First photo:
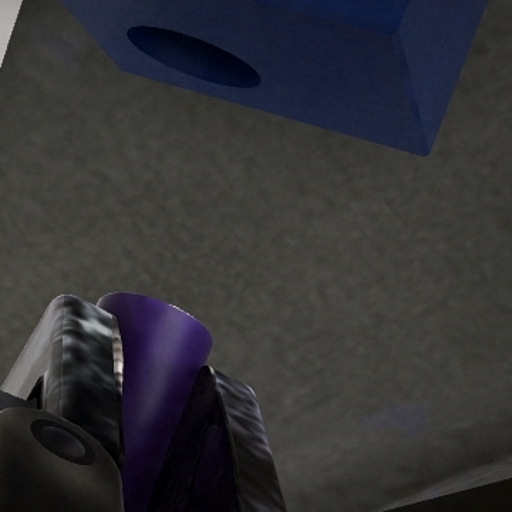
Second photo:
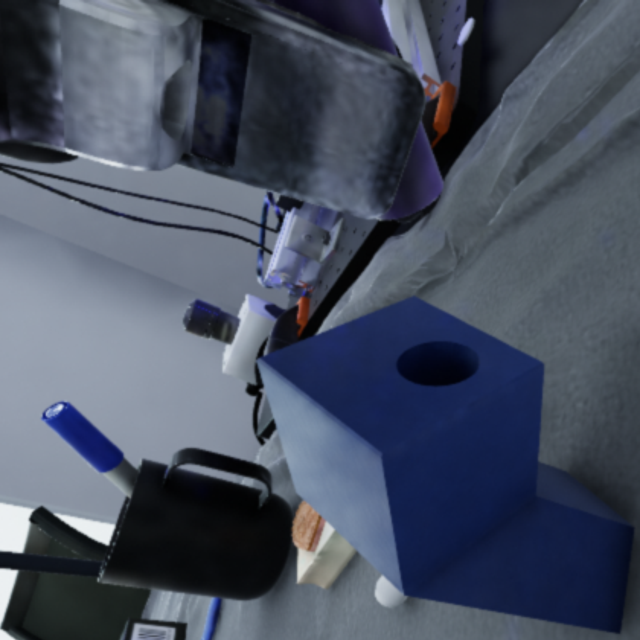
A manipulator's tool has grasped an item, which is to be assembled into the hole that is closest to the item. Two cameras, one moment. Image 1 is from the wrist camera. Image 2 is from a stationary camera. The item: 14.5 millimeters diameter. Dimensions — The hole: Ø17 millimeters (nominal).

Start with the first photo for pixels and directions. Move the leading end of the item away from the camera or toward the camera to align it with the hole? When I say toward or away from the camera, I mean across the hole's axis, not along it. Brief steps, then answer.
The first photo: leading end at (155, 322), hole at (193, 58)
The second photo: leading end at (405, 197), hole at (438, 362)
Let g be the gap along the axis, d the offset away from the first photo's camera, and s the offset to the right in the first photo
s ≈ 6.7 mm
In the first photo it looks 29.6 mm out along the axis: 0.97 g + 0.25 d - 0.01 s = 29.6
In the second photo it looks -3.7 mm across the axis (right is positive): 0.95 d - 0.33 s = -3.7
Solving: g = 31.0 mm, d = -1.6 mm
Answer: away
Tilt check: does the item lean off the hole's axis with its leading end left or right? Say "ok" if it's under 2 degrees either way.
ok
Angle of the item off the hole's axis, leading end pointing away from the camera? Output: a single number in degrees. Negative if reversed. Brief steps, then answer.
If it were straight, the item would be seen about 87° from end-on
It's seen about 69° from end-on
Its rear end leans 87 - 69 = 18° toward the camera, so its leading end points away from the camera
Answer: +18
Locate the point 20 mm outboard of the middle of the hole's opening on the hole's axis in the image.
(134, 216)
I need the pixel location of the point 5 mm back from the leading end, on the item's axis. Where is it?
(140, 360)
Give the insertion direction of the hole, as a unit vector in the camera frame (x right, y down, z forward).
[0.35, -0.94, -0.02]
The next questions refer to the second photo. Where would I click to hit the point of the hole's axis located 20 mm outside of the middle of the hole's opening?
(431, 269)
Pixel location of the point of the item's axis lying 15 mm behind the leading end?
(369, 110)
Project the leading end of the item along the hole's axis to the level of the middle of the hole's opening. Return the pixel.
(419, 348)
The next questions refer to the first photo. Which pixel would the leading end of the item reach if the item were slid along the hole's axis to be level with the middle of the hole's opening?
(248, 74)
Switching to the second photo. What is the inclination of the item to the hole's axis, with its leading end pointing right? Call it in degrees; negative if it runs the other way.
+17
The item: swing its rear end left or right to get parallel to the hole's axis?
right
